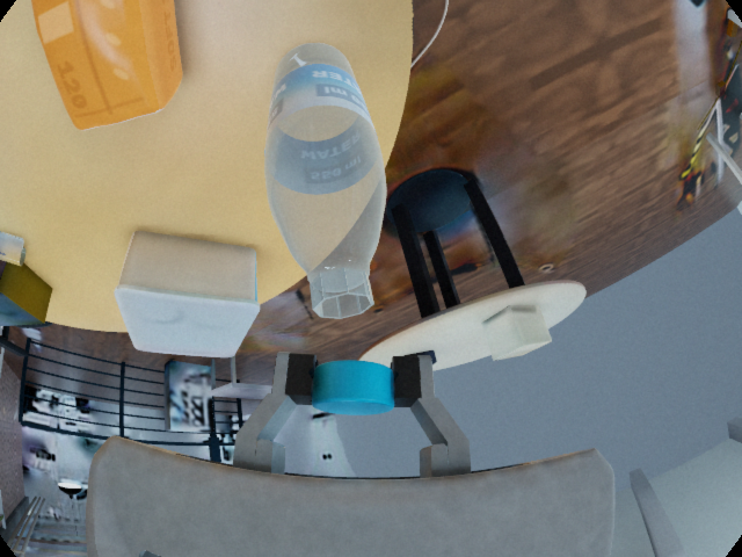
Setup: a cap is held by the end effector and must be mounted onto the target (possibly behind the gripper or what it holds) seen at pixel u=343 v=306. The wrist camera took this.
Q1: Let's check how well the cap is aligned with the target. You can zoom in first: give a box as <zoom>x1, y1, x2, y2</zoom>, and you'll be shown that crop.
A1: <zoom>240, 270, 440, 470</zoom>
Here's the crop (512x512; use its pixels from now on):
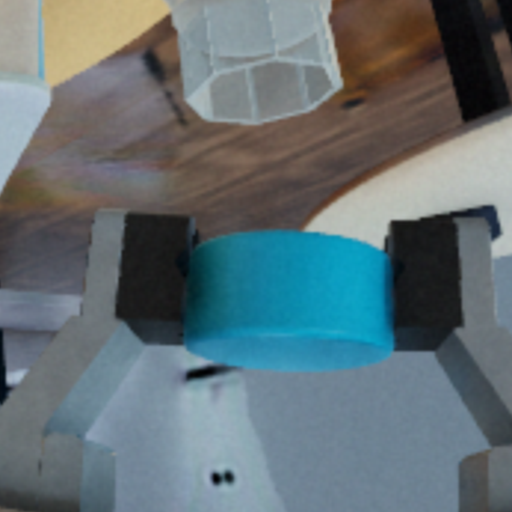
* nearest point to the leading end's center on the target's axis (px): (292, 254)
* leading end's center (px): (290, 260)
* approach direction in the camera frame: [-0.19, -0.86, 0.47]
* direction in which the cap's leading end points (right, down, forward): [0.01, -0.83, 0.56]

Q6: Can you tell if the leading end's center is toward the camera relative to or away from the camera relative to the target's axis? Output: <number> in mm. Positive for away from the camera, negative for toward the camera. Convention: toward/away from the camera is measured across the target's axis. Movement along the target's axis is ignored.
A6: 4.1
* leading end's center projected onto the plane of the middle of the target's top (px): (264, 103)
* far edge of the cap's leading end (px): (293, 286)
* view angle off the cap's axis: 73 degrees
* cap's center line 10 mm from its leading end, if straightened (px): (302, 324)

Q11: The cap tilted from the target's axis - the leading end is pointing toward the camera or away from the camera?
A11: away

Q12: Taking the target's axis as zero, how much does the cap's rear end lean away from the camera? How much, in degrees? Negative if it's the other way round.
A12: -6
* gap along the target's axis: 26.3 mm

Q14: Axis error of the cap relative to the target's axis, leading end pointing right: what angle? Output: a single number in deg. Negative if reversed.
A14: 11

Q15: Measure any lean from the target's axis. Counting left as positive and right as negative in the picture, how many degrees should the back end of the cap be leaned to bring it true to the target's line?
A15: -11°
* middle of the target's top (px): (265, 93)
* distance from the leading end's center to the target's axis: 4.1 mm
